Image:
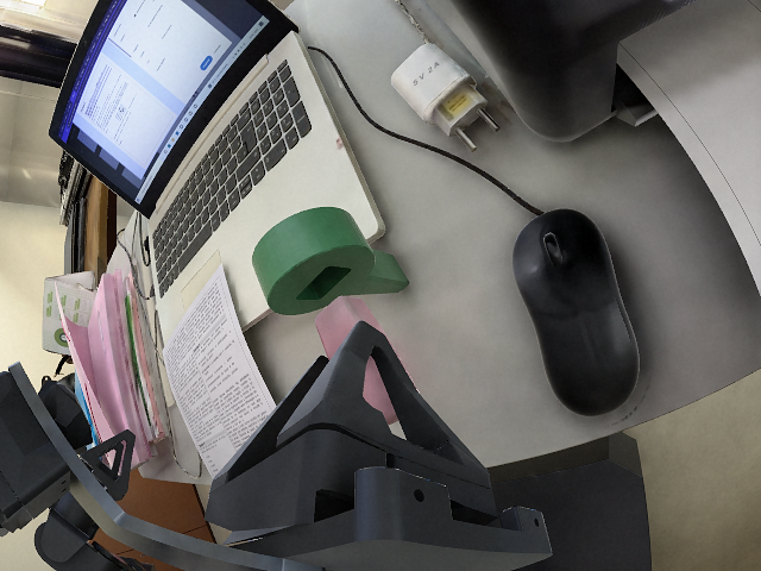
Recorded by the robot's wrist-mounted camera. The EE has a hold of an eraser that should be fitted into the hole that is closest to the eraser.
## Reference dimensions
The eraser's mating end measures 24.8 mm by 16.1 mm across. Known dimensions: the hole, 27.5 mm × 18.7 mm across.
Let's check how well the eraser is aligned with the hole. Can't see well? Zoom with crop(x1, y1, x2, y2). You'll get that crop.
crop(210, 210, 470, 470)
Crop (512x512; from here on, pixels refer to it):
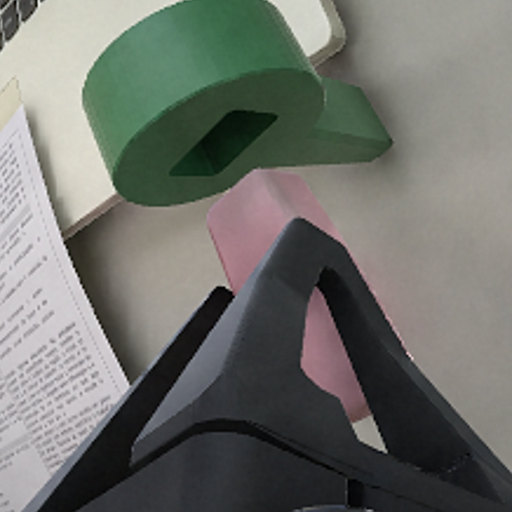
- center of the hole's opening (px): x=223, y=145
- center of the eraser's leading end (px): x=248, y=190
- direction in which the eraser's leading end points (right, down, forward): [-0.46, -0.78, 0.42]
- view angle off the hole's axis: 65°
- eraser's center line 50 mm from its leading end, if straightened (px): x=345, y=375
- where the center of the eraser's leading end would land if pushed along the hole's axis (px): x=225, y=144
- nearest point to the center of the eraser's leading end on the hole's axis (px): x=246, y=191
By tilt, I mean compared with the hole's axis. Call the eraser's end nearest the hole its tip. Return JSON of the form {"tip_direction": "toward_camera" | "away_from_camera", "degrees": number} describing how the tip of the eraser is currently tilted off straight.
{"tip_direction": "away_from_camera", "degrees": 5}
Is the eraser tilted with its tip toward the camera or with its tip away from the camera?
It's tilted 5° with its tip away from the camera.
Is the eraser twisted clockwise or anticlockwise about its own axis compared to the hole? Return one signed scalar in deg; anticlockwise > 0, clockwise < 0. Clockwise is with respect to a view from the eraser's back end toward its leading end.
-3
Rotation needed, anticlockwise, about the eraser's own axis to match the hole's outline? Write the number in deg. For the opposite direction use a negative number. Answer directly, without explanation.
3
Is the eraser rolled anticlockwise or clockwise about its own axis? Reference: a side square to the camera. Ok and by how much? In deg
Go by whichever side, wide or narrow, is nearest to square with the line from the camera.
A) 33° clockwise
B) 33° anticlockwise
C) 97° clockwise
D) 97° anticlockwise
B
